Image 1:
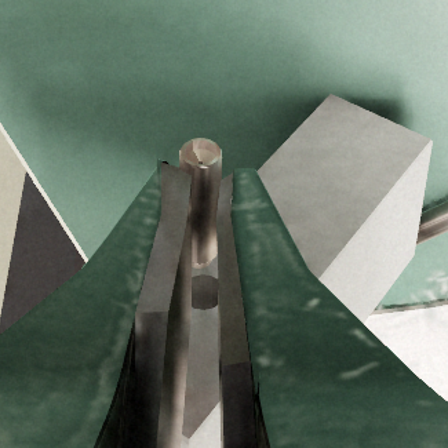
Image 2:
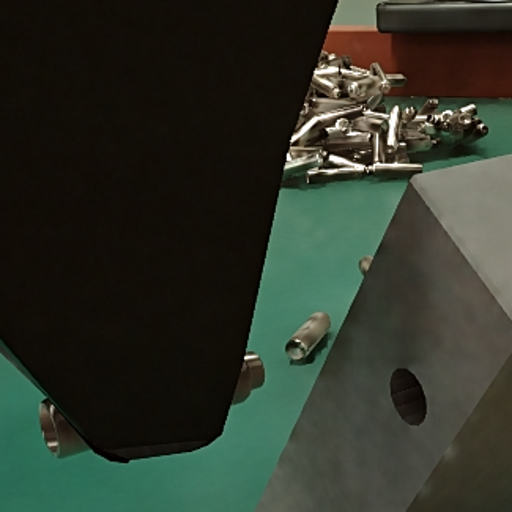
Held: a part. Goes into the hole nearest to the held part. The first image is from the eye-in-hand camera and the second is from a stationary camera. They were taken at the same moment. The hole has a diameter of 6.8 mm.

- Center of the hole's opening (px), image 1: [203, 292]
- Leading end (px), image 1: [198, 259]
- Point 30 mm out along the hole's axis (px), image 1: [201, 155]
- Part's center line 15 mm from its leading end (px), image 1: [200, 184]
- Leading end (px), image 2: [257, 368]
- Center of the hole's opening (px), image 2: [407, 396]
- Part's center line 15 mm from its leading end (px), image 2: [113, 411]
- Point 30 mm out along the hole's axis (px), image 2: [160, 485]
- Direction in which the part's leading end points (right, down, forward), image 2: [0.81, -0.22, 0.55]
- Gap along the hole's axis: 18.7 mm
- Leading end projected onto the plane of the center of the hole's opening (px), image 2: [407, 322]
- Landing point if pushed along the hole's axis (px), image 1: [200, 341]
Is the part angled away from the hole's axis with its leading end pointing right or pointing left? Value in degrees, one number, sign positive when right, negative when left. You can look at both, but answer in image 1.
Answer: -1
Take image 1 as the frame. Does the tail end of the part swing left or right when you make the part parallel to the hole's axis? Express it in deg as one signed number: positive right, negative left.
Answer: -1
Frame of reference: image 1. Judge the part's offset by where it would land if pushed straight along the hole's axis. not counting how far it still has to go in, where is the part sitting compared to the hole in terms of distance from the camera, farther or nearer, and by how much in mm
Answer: nearer, 9.0 mm
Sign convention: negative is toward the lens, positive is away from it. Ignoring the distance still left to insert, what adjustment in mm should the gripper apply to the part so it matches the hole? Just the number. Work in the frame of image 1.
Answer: 9.0
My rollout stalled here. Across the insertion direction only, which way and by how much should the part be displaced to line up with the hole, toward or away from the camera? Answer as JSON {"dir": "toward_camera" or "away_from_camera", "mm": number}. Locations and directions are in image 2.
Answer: {"dir": "away_from_camera", "mm": 4.6}
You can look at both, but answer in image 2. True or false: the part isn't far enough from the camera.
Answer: True
